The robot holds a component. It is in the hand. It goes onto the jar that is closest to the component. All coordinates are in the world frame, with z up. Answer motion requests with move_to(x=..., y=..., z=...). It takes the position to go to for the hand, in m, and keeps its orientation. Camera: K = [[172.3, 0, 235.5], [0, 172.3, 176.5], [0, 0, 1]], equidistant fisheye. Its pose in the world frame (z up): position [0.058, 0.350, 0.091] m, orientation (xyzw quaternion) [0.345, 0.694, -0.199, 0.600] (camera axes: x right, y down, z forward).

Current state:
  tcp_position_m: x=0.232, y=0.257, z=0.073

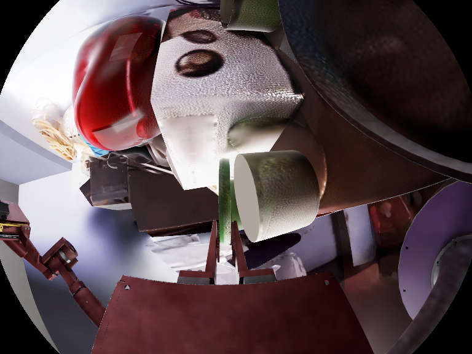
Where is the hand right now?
x=0.232, y=0.257, z=0.073
